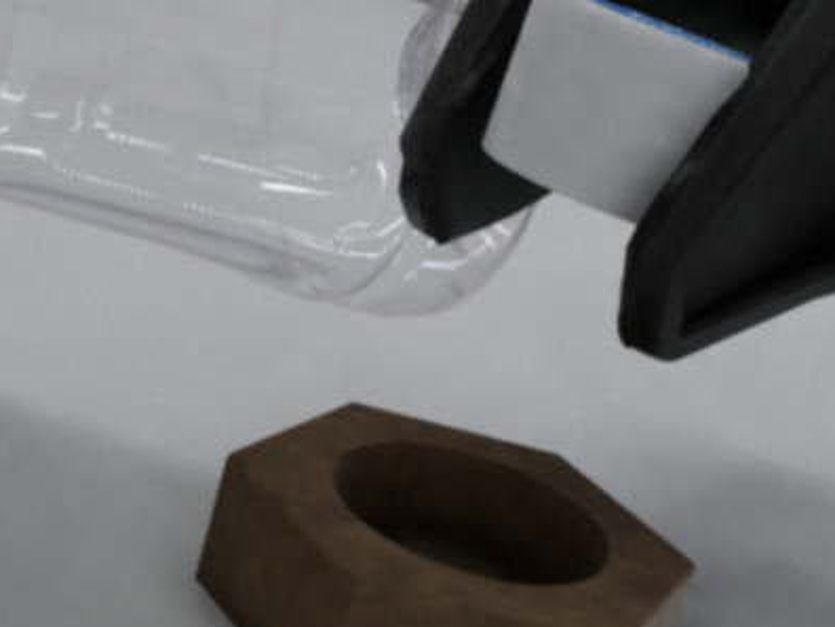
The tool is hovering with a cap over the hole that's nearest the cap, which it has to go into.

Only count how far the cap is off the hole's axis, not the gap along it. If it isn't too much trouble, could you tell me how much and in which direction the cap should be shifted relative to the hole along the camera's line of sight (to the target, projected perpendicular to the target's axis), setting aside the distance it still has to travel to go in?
16 mm toward the camera
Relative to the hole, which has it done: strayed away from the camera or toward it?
away
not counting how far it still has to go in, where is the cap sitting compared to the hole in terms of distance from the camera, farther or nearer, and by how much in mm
farther, 16 mm
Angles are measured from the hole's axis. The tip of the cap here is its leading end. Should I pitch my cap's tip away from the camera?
Yes.
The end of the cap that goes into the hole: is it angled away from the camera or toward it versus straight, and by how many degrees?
Toward the camera, 3°
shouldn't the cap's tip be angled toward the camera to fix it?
no
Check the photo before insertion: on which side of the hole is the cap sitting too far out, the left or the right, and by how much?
The right, 3 mm
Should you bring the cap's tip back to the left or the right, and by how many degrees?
The right, 2°
